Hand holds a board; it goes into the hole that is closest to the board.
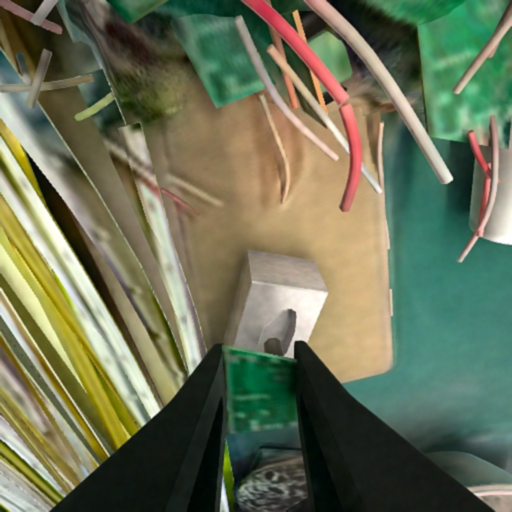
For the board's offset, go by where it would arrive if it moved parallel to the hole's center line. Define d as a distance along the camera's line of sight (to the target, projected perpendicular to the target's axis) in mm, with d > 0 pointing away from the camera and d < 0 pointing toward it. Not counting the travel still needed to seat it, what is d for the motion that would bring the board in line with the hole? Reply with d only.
3

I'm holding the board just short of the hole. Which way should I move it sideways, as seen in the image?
Right.
